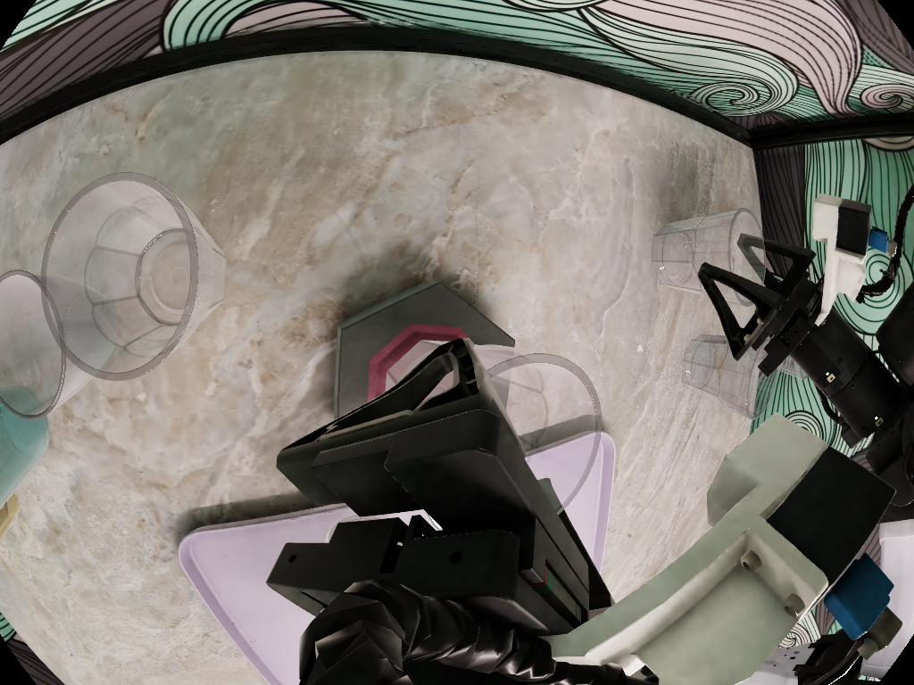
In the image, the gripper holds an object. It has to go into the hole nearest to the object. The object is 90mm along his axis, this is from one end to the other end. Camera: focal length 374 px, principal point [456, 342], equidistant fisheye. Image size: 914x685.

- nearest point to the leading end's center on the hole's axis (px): [432, 389]
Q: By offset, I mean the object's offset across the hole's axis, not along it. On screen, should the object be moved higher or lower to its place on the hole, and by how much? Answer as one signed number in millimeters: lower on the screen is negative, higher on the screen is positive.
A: +2.1 mm
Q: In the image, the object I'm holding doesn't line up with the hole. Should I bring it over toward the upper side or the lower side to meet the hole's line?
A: upper
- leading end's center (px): [435, 392]
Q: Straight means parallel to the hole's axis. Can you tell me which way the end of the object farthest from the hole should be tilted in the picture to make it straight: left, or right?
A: Left
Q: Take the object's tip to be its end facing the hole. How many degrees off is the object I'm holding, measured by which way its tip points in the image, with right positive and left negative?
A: -4°
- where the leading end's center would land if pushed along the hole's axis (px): [433, 390]
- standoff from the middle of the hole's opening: 4.6 mm
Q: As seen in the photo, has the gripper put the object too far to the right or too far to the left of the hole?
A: It has put it too far to the right.
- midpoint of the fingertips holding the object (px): [502, 425]
